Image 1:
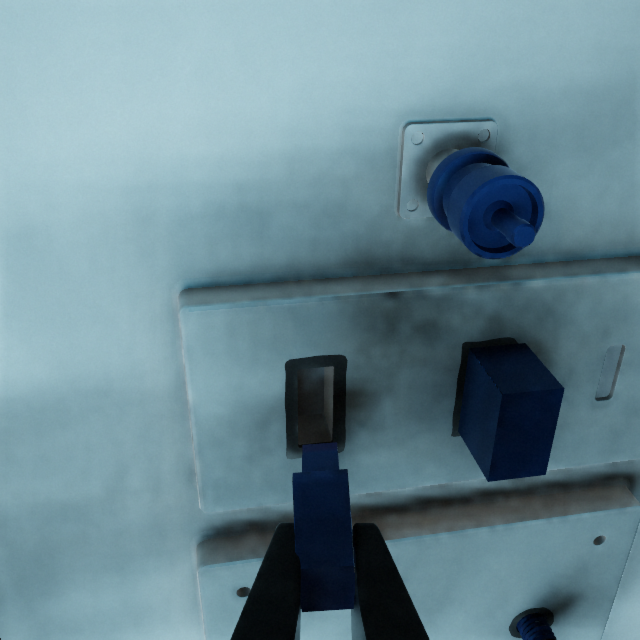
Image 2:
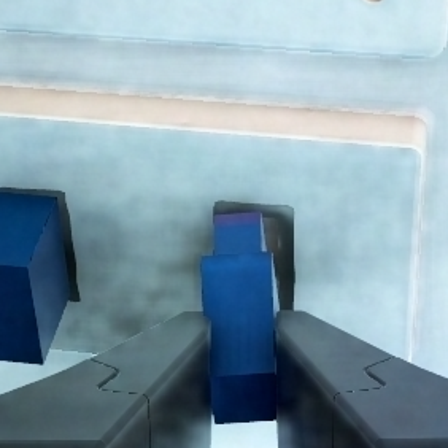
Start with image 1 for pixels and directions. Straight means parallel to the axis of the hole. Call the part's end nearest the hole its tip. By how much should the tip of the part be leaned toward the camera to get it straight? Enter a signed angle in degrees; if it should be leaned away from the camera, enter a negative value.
4°
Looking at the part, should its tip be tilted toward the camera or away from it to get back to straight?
toward
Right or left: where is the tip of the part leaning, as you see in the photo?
right
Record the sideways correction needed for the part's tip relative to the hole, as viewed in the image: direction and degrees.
Left, 9°
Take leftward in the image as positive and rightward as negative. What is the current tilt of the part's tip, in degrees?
-9°
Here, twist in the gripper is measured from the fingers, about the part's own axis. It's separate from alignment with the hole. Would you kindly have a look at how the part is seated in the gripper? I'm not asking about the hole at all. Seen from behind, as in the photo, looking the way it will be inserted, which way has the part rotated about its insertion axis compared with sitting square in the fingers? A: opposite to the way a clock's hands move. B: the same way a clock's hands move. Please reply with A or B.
A
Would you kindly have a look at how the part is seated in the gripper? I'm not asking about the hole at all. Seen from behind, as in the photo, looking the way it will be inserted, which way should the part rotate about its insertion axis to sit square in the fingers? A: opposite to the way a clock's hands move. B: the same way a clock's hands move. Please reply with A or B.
B
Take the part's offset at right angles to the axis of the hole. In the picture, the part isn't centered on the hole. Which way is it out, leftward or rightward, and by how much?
Leftward, 2.5 mm
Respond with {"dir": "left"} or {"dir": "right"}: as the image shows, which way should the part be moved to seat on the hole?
{"dir": "right"}
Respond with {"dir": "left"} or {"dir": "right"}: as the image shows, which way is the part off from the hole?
{"dir": "left"}
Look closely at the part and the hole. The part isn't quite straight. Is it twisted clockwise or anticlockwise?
anticlockwise
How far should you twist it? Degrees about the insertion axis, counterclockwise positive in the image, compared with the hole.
-4
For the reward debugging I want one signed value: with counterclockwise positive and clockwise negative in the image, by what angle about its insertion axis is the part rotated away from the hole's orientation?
4°
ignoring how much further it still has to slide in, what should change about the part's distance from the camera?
make it closer
